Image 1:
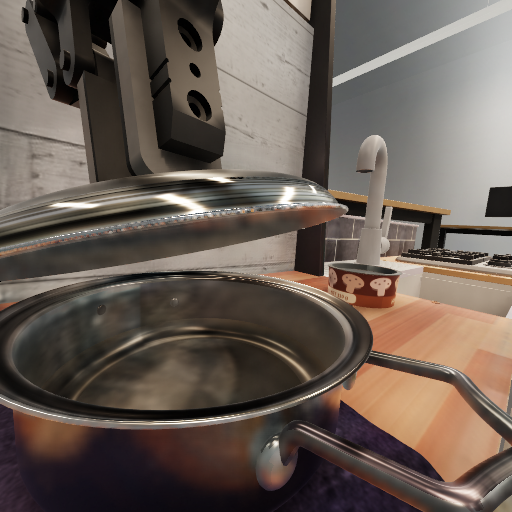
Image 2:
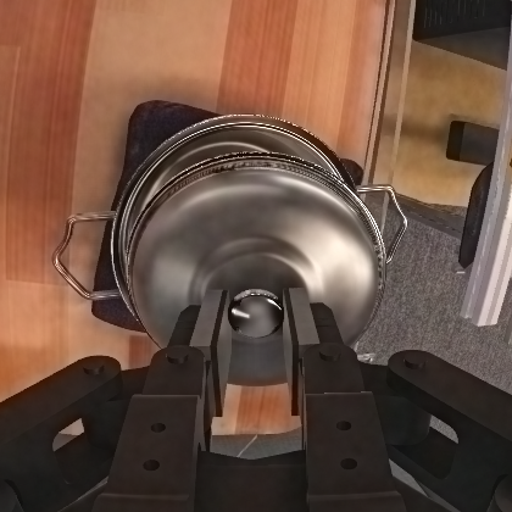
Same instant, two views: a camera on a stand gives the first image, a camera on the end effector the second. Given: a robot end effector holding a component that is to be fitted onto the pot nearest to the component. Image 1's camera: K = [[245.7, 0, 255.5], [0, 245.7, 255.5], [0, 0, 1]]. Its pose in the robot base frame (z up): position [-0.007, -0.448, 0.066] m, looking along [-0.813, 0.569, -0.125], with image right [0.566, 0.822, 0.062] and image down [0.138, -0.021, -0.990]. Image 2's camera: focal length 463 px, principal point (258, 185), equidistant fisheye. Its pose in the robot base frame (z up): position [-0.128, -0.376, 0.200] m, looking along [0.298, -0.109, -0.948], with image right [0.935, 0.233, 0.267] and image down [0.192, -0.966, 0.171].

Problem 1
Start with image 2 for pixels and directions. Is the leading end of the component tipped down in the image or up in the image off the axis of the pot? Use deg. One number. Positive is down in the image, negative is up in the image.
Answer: -5
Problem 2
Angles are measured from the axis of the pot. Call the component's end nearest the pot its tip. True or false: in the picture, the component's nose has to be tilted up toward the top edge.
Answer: False
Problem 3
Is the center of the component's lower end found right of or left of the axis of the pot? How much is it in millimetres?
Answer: left, 0.4 mm
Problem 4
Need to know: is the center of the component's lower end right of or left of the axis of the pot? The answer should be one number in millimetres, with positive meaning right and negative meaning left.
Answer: -0.4
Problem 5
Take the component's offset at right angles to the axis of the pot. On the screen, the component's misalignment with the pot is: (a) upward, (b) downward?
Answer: (b) downward
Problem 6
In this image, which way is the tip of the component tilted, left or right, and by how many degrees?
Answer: Right, 15 degrees
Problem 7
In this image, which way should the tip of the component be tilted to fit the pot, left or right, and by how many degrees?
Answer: Left, 15 degrees
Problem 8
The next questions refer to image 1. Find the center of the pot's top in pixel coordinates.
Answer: (202, 305)
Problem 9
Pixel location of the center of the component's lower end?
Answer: (183, 248)
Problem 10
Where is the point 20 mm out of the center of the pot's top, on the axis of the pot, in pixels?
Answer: (204, 243)
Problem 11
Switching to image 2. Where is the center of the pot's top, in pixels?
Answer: (243, 246)
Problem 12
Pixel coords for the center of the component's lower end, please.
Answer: (255, 282)
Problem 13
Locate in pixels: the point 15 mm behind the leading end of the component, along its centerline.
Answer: (255, 304)
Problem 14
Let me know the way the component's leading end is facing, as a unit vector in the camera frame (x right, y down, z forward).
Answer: [-0.01, -0.26, 0.96]
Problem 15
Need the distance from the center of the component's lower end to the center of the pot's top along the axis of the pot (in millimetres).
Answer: 18.4 mm
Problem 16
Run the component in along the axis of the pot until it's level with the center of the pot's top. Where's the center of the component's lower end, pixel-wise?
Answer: (243, 264)
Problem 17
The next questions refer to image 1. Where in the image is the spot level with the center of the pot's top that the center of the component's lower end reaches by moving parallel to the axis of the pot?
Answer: (182, 310)
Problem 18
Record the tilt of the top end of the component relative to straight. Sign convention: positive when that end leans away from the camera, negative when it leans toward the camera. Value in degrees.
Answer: 10°
